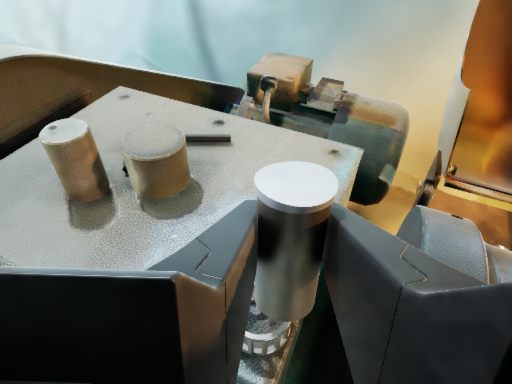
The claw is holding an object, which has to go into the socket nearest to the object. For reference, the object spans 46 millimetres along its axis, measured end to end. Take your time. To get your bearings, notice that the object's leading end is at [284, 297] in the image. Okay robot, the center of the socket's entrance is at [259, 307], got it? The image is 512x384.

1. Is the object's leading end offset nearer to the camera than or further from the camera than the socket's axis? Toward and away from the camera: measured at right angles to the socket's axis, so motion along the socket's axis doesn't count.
Nearer
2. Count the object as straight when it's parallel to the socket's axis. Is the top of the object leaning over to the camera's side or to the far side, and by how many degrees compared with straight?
To the far side, 9 degrees.
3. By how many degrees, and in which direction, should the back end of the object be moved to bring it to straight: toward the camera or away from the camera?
9°, toward the camera
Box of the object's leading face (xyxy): [254, 274, 314, 323]
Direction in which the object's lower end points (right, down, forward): [-0.02, 0.83, 0.56]
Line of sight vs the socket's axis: 28 deg
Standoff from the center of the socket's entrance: 15.9 mm
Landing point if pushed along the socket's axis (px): [281, 320]
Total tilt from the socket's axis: 9 deg
